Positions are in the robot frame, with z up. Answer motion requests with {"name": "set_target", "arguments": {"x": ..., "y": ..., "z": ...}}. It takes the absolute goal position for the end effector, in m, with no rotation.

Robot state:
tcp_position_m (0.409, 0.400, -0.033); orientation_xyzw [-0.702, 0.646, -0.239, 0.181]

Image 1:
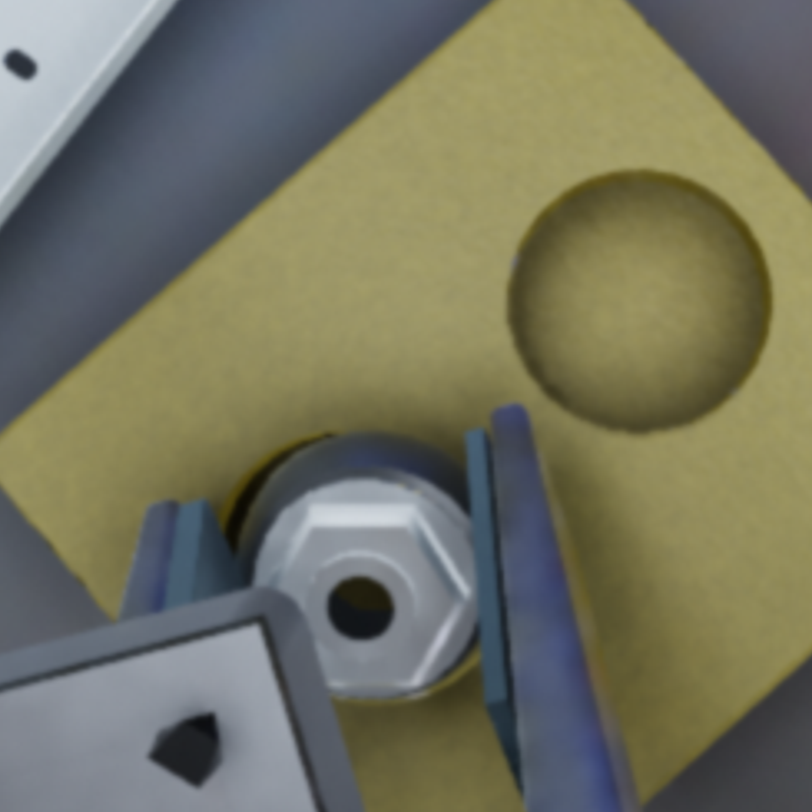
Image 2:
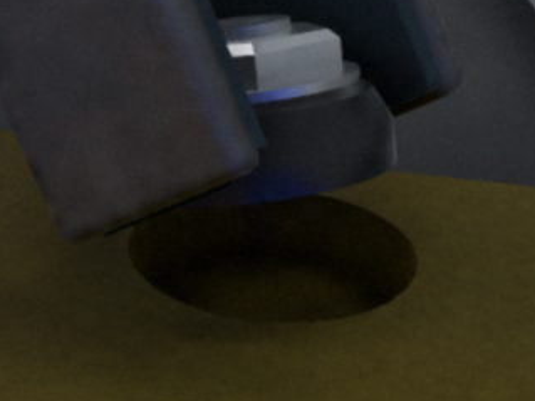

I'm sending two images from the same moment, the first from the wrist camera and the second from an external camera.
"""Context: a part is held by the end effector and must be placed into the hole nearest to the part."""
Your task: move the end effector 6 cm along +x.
{"name": "set_target", "arguments": {"x": 0.469, "y": 0.400, "z": -0.033}}

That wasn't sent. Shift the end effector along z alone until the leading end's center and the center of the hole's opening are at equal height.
{"name": "set_target", "arguments": {"x": 0.409, "y": 0.400, "z": -0.044}}
